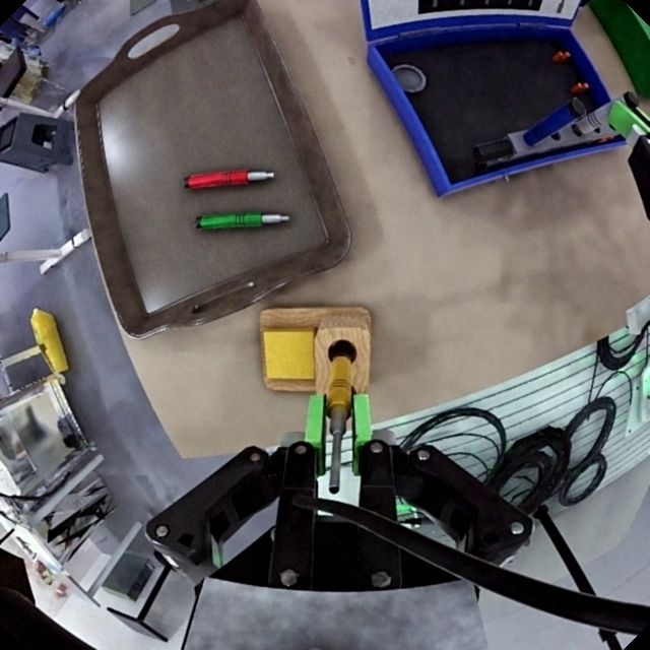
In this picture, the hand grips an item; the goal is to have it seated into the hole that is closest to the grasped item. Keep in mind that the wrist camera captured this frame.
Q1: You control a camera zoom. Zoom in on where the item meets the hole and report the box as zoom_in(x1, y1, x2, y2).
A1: zoom_in(280, 310, 390, 420)
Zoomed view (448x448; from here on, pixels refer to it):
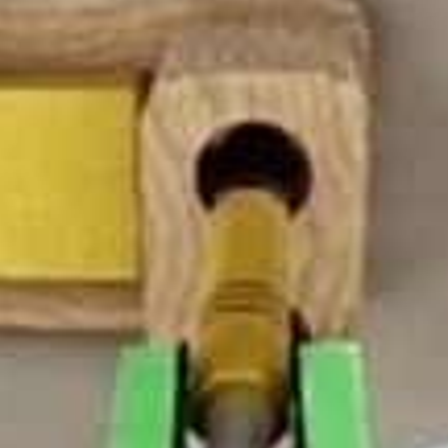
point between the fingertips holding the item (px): (241, 406)
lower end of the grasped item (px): (251, 207)
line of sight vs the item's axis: 21 degrees
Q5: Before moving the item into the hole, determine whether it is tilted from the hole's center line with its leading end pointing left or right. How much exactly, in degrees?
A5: 0 degrees
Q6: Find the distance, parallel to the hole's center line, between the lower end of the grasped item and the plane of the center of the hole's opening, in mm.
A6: Can't tell exactly at this size: probably 24 to 50 mm. A closer look would help.
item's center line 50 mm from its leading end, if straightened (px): (243, 325)
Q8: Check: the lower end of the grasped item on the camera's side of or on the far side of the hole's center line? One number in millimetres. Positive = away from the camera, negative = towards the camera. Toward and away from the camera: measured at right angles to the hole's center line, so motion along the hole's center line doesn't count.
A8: -3.7
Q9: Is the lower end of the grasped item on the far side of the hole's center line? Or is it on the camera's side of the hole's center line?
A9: camera's side
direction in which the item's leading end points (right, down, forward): [0.07, -0.24, 0.97]
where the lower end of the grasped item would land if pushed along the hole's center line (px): (254, 160)
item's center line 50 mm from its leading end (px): (244, 330)
